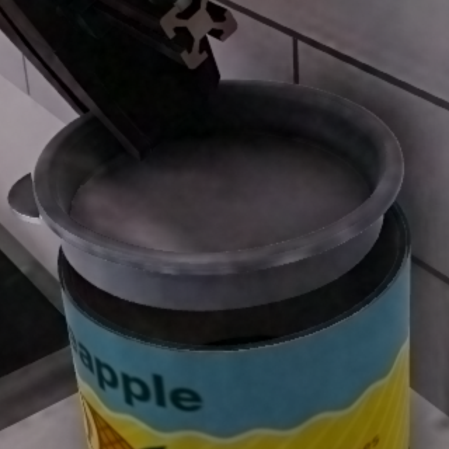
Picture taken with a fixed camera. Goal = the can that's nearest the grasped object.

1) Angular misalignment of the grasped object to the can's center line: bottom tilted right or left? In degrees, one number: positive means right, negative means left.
-1

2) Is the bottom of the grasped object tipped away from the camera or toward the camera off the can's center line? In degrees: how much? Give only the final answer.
0°

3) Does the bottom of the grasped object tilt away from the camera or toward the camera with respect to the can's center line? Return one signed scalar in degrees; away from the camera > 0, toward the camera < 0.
0

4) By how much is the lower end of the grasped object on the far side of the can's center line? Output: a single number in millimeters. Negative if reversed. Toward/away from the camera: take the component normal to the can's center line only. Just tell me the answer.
+2.8

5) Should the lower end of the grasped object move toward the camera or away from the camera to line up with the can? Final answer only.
toward

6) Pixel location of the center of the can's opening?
(234, 238)

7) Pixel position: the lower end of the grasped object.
(221, 213)

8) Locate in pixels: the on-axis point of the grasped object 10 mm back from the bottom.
(219, 166)

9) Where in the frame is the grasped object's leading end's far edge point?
(215, 136)

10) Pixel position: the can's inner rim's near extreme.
(244, 345)

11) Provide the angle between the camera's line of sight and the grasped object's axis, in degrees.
58°

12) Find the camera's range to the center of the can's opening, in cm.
20.3 cm

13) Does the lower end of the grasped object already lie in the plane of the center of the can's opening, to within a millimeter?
no

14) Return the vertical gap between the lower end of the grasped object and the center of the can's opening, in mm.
3.8 mm

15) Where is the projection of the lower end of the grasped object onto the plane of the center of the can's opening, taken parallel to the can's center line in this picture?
(223, 230)

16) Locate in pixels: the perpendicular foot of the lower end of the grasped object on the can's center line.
(232, 221)
